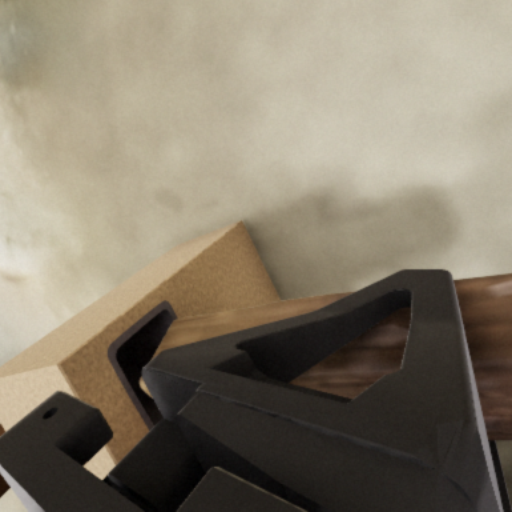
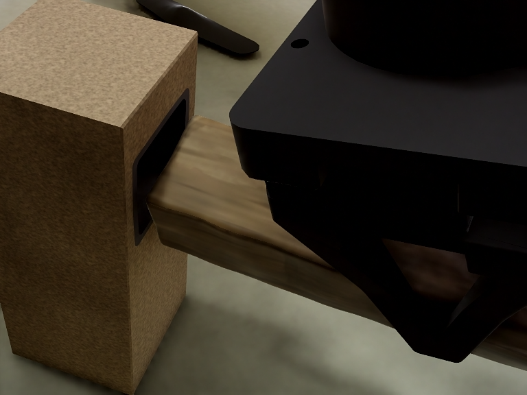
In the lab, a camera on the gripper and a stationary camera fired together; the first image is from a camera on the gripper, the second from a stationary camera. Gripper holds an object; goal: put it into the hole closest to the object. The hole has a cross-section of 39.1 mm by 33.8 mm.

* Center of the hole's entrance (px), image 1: [164, 369]
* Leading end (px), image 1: [180, 377]
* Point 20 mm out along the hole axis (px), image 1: [201, 362]
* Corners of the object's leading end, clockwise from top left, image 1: [171, 317], [217, 372], [190, 440], [134, 384]
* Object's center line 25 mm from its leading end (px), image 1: [231, 373]
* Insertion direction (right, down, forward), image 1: [-0.80, 0.30, 0.52]
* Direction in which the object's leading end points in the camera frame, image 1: [-0.82, 0.23, 0.52]
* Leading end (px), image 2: [174, 179]
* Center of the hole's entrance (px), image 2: [162, 166]
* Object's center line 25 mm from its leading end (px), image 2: [244, 203]
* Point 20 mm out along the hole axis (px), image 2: [218, 182]
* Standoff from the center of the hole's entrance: 6 mm
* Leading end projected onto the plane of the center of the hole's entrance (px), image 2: [157, 174]
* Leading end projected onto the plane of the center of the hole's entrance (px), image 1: [169, 378]
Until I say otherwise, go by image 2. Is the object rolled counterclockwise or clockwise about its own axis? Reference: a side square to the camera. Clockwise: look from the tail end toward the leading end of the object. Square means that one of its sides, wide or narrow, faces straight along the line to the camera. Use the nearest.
Clockwise
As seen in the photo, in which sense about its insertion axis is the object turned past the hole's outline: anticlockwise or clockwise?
anticlockwise
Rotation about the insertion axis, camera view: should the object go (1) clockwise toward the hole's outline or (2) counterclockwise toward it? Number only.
1
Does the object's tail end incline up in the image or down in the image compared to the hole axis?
Down
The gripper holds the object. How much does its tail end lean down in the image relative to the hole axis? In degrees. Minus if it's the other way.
2
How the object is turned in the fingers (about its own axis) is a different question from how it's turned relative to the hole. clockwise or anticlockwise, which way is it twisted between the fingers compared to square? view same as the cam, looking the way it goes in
anticlockwise
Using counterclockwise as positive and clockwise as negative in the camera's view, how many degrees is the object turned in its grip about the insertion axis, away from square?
+13°
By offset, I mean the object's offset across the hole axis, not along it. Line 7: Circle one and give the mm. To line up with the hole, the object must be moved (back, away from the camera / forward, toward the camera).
Back, away from the camera, 3 mm
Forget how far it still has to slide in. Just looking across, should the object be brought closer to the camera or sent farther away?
farther away
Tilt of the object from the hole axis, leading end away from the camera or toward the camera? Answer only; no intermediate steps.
Away
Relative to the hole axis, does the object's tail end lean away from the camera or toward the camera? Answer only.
Toward
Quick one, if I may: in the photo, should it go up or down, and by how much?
Up, 3 mm
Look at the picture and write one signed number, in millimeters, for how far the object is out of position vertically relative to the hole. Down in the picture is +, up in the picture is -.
+3 mm
